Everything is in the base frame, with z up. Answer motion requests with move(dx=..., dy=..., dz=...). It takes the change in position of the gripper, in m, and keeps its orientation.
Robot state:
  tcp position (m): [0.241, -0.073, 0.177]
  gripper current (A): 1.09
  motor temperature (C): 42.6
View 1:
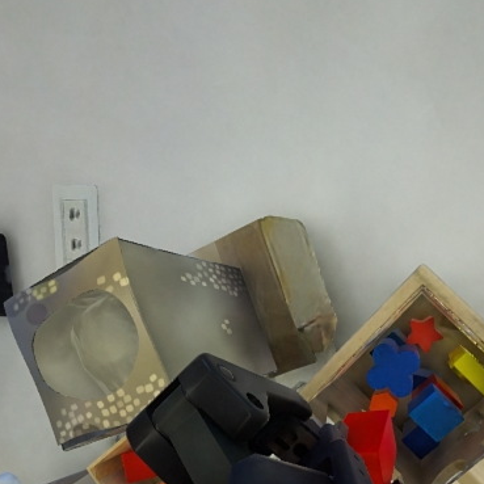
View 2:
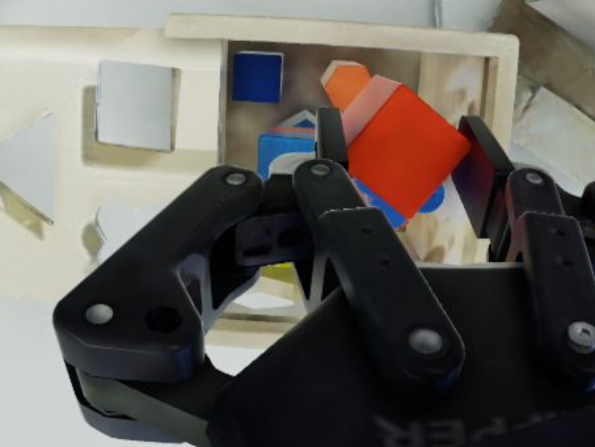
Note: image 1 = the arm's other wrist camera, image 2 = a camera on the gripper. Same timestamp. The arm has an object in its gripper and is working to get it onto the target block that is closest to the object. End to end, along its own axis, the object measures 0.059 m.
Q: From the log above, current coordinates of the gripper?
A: [0.241, -0.073, 0.177]

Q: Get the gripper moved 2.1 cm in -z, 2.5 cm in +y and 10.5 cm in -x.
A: move(dx=-0.105, dy=0.025, dz=-0.021)
